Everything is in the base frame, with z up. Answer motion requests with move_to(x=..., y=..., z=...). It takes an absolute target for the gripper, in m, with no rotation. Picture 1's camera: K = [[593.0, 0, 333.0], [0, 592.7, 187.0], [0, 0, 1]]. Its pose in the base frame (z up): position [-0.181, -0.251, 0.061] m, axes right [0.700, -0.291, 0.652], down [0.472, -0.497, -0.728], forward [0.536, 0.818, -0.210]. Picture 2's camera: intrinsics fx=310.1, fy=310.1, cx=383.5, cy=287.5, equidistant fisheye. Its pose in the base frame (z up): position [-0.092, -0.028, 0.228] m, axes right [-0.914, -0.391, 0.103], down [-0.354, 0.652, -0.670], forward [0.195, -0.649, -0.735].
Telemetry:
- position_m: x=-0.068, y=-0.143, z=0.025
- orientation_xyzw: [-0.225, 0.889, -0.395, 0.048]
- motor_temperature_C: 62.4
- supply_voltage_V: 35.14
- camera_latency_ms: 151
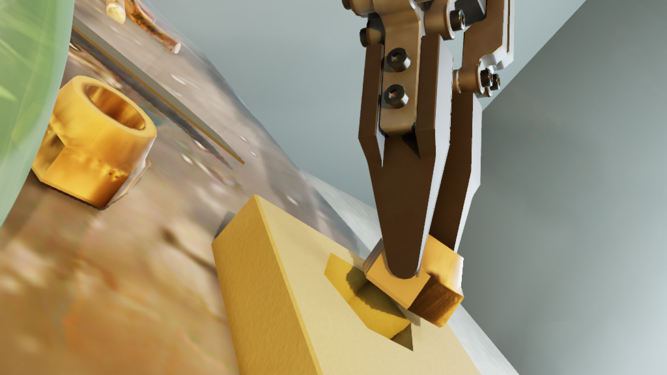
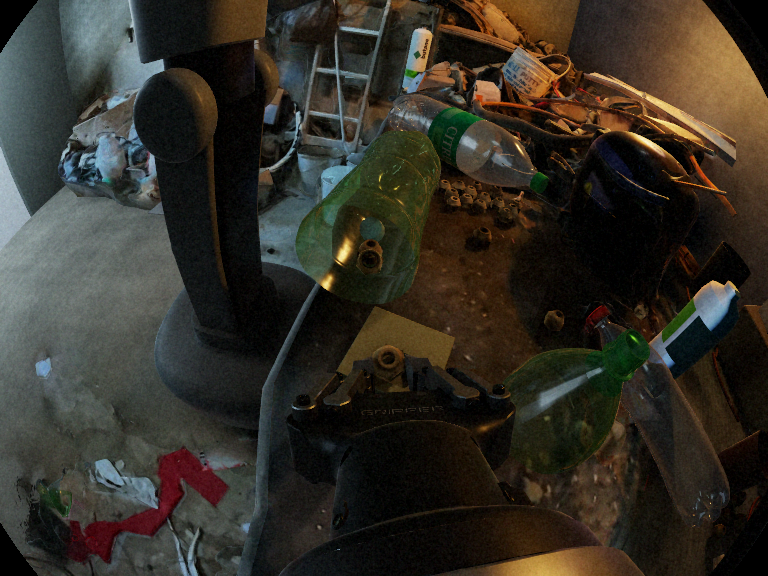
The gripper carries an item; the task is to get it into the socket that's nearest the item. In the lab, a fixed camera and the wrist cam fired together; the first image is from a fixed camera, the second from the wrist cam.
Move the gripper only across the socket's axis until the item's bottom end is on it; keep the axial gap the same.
move_to(x=-0.078, y=-0.146, z=0.025)
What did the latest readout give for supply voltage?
35.14 V
